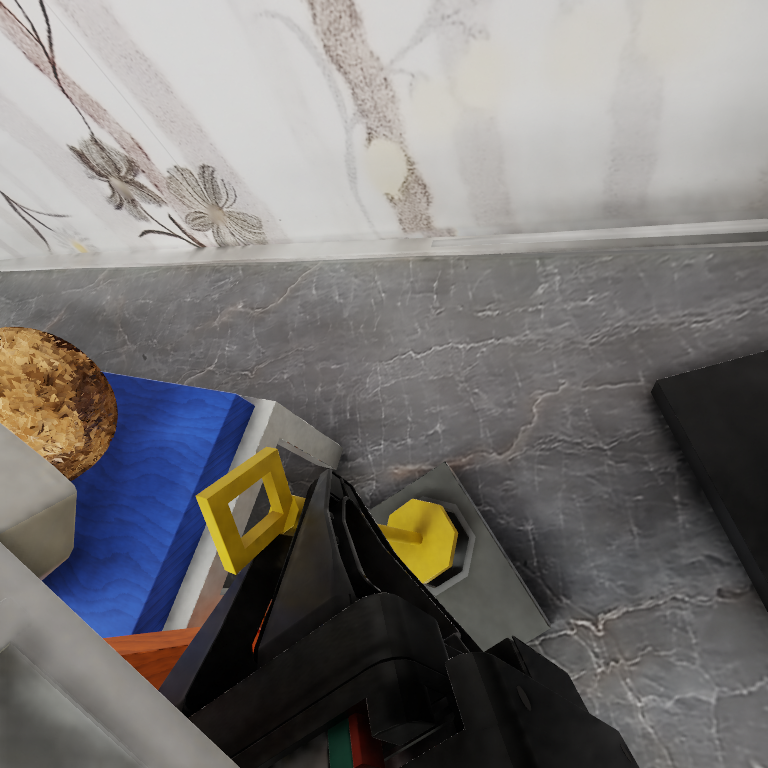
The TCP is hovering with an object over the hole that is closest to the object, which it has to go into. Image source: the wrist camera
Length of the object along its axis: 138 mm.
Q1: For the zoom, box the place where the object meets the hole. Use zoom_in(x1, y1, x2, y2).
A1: zoom_in(210, 400, 520, 710)
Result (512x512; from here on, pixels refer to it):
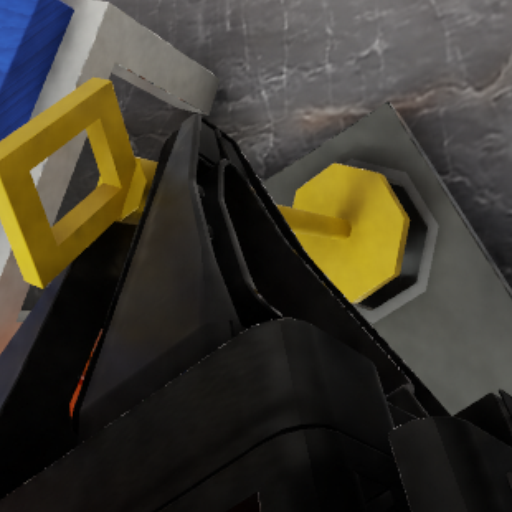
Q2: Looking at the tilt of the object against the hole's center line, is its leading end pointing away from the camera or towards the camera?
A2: Towards
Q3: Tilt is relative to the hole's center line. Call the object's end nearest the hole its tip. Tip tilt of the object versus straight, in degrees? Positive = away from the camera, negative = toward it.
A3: -8°
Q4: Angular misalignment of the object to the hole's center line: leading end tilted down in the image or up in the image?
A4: Up
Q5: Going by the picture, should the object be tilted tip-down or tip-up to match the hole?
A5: tip-down
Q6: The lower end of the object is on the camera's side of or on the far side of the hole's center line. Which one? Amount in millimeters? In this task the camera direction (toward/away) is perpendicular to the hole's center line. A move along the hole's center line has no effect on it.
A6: 3 mm to the far side
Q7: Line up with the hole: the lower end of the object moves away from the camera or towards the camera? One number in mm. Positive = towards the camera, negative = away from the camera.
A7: 3
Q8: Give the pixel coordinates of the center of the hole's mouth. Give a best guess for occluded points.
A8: (361, 236)
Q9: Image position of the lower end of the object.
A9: (348, 230)
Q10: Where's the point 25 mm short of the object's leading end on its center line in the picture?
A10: (313, 223)
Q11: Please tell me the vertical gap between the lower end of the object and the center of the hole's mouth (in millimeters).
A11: 5
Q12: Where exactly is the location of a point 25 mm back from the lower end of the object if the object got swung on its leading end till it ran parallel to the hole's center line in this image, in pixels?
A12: (325, 221)
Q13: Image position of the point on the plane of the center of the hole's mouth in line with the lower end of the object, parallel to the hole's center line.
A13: (352, 232)
